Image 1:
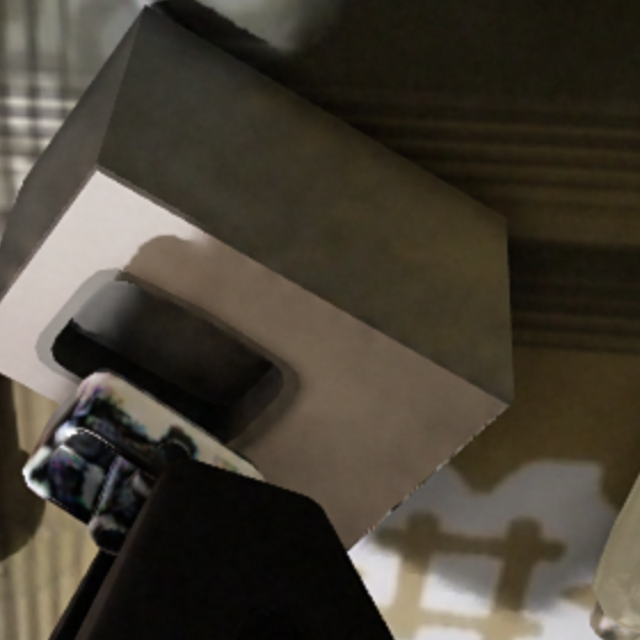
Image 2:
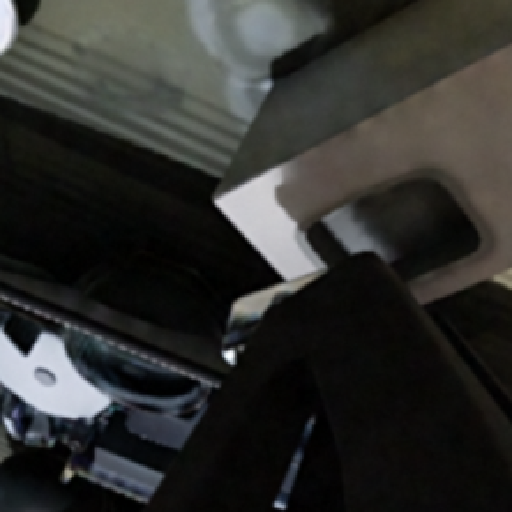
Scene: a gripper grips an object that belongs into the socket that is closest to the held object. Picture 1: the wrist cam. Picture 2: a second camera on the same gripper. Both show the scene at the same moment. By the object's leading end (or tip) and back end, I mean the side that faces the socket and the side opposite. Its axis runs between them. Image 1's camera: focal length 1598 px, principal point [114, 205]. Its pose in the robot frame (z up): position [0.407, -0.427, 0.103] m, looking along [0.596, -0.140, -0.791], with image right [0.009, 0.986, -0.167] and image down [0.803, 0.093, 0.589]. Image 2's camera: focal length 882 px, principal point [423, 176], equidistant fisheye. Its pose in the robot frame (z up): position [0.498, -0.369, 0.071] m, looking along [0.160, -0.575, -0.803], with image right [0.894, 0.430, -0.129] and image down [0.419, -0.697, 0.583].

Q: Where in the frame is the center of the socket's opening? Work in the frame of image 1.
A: [168, 364]

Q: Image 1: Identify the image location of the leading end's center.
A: [157, 449]

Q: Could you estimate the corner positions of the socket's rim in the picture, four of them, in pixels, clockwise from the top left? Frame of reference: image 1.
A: [111, 266], [300, 372], [222, 454], [40, 356]

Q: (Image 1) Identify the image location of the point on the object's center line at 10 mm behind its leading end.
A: [127, 530]

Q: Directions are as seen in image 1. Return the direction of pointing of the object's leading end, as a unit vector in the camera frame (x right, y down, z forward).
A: [0.28, -0.56, 0.78]

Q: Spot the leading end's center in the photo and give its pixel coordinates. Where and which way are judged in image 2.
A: [316, 309]

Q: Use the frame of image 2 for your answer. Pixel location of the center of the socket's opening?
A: [390, 238]

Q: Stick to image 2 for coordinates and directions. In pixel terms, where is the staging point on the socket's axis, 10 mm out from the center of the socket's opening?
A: [377, 290]

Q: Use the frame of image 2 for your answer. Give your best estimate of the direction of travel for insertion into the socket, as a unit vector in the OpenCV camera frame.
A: [0.13, -0.58, 0.80]

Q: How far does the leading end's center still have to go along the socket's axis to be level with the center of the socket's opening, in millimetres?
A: 18.5 mm

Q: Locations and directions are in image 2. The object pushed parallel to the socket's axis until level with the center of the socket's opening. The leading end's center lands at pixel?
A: [348, 209]

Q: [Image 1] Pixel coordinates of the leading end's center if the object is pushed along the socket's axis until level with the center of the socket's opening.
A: [185, 315]

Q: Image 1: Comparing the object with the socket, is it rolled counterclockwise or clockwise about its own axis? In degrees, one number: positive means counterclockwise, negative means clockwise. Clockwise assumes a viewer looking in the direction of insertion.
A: 0

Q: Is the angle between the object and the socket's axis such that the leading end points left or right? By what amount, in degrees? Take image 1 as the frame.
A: Right, 7°

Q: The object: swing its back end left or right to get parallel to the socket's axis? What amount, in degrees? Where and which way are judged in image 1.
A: Right, 7°

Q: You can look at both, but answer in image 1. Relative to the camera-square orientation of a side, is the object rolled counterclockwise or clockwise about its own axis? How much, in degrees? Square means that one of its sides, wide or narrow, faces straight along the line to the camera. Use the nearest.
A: Clockwise, 17°

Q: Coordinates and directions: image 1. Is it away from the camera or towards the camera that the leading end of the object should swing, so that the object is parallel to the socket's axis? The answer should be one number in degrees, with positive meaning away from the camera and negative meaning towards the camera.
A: 0

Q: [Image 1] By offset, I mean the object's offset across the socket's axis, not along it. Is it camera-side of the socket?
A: Yes.

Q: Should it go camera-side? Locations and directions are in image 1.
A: No.

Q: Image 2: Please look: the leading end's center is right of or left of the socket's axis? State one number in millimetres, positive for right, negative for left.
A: -6.3

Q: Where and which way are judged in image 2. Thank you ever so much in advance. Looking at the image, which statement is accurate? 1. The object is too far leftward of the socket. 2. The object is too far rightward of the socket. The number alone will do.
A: 1
